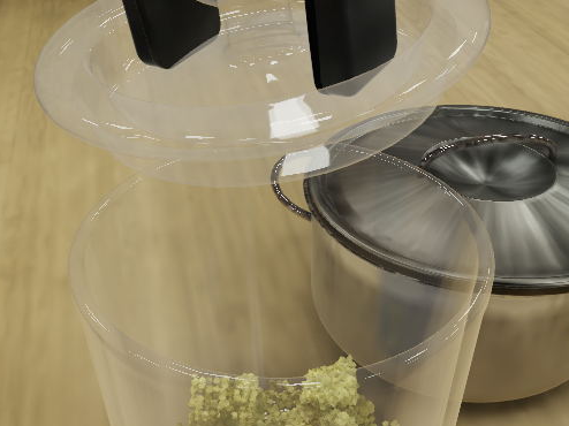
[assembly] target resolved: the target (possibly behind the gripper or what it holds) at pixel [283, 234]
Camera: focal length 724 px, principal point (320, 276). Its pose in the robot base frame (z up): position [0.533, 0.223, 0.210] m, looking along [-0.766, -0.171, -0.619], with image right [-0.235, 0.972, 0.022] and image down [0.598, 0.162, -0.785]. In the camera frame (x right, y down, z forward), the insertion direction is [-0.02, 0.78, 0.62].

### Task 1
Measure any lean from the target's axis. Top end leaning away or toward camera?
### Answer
toward

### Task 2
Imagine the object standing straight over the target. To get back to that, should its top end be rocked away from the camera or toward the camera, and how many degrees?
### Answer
Away from the camera, 2.8 degrees.

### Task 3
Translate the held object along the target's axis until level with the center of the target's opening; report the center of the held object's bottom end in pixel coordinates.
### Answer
(272, 174)

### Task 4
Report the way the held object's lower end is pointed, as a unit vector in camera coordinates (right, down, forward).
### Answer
[0.12, 0.74, 0.66]

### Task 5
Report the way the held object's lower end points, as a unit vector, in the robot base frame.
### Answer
[-0.09, 0.12, -0.99]

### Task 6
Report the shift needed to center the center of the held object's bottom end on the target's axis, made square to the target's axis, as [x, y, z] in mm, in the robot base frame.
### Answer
[22.5, 9.1, 0.0]

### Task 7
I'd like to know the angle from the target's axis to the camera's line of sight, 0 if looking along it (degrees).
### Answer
55.0°

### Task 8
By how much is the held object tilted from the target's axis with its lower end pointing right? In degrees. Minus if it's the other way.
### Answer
8.0

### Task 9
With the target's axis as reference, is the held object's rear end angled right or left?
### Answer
left

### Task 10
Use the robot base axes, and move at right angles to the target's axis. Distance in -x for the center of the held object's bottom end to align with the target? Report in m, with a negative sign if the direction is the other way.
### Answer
-0.0225

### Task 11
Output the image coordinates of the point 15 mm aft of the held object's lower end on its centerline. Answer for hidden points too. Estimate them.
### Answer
(258, 22)

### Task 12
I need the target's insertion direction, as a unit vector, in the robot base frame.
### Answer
[0.00, 0.00, -1.00]

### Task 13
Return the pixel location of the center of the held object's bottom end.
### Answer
(270, 90)

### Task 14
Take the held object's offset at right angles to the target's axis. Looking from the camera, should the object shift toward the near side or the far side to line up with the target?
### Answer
Near side

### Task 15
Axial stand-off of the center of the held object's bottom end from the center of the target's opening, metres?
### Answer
0.0208 m
